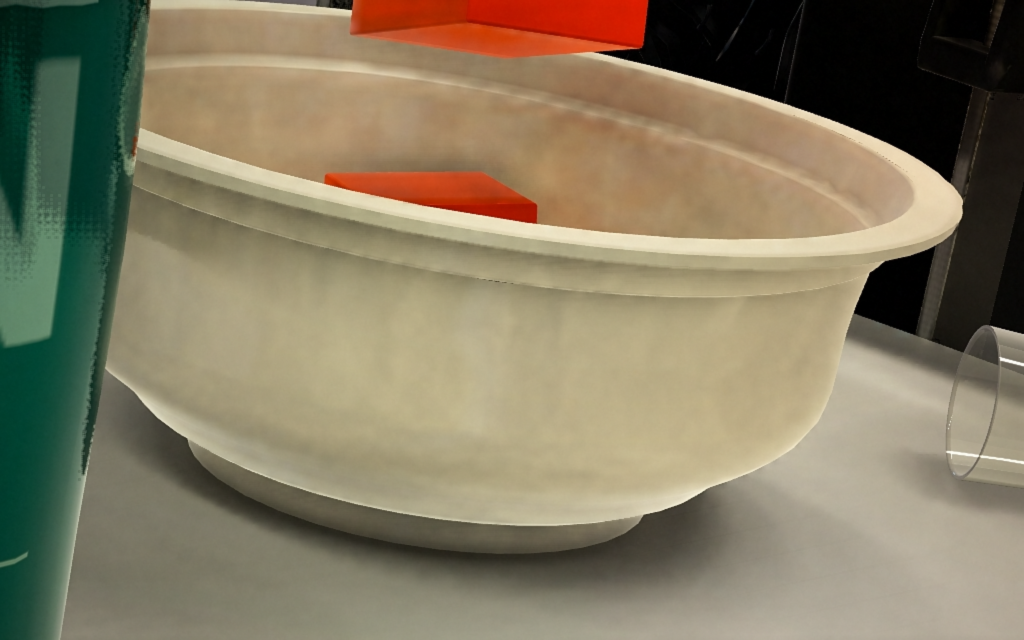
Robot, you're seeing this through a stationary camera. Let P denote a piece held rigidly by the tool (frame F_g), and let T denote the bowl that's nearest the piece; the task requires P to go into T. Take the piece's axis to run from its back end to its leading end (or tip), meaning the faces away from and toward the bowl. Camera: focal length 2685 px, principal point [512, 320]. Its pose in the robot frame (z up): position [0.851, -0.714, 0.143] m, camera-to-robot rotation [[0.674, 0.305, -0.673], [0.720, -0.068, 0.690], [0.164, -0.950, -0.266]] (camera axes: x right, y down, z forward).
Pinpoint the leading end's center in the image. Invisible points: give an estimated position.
[488, 42]

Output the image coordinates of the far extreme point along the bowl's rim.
[488, 38]

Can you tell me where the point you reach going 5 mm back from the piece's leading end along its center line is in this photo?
[492, 11]

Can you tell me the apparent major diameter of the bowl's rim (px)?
891

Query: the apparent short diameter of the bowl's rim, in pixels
174

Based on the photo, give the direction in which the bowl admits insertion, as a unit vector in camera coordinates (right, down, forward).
[-0.16, 0.95, 0.27]

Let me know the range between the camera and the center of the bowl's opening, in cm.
42.6 cm

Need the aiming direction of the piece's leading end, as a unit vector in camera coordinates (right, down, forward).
[-0.12, 0.99, 0.03]

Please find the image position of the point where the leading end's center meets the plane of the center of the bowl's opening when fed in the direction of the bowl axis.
[479, 95]

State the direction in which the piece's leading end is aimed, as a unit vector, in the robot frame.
[0.20, -0.14, -0.97]

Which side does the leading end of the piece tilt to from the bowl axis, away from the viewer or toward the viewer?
toward

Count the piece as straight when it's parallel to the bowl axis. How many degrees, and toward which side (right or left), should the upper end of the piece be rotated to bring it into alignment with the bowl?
3° to the right

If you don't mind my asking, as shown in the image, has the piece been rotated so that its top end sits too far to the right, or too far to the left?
Its top end sits 3° too far to the left.

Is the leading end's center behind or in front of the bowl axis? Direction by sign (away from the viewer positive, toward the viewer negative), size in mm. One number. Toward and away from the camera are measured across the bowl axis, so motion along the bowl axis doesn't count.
13.5

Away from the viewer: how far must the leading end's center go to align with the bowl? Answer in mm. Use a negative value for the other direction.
-13.5

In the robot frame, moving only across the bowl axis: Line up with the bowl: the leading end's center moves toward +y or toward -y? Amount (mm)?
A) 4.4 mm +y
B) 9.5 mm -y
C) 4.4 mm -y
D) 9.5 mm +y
B

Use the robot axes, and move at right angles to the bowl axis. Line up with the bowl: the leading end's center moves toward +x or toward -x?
+x
